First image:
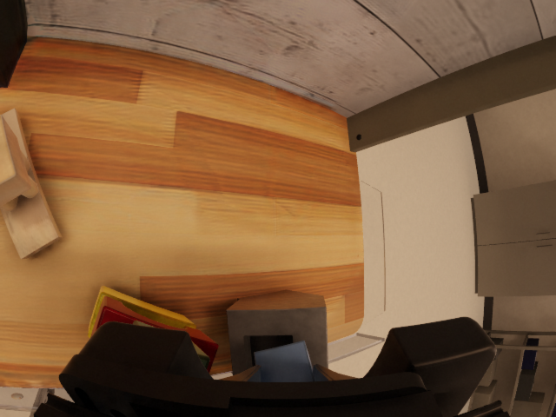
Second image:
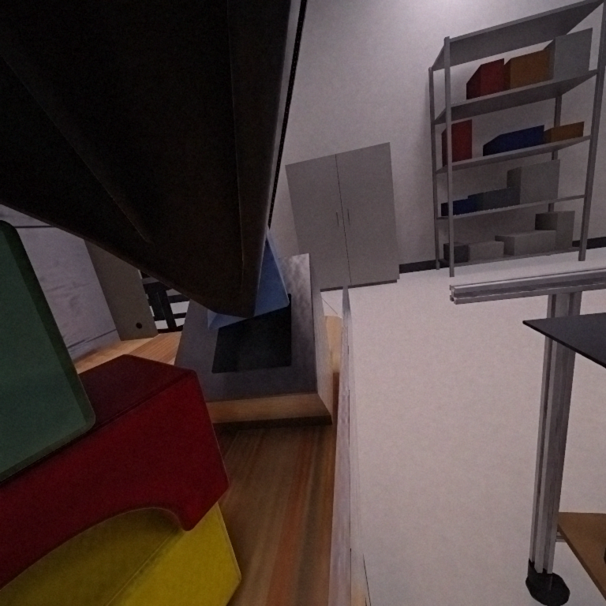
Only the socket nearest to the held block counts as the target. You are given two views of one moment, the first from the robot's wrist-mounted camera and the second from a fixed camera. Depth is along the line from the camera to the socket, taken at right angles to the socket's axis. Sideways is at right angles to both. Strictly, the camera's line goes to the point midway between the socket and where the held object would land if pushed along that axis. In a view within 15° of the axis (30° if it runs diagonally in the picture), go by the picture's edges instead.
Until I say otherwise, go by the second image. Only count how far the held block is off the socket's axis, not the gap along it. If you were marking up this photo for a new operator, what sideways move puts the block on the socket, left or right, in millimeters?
Left, 7.0 mm
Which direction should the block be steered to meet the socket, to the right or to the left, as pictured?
It should be steered to the left.
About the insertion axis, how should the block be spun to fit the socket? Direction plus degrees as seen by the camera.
CW 12°
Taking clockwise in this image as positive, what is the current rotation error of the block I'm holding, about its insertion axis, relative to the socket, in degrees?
-12°
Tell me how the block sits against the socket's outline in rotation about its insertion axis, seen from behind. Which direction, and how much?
Counterclockwise, 12 degrees
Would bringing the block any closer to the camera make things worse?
No
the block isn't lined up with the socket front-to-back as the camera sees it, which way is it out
back, away from the camera
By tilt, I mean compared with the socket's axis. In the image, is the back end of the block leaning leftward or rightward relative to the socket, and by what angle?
Rightward, 2°
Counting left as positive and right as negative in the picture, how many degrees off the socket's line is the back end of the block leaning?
-2°
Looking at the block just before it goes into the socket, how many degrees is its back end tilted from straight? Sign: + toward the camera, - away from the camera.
-2°
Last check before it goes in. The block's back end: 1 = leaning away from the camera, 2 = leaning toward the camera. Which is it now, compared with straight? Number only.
1
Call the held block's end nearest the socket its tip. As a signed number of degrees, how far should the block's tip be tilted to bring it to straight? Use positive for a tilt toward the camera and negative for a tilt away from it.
-2°
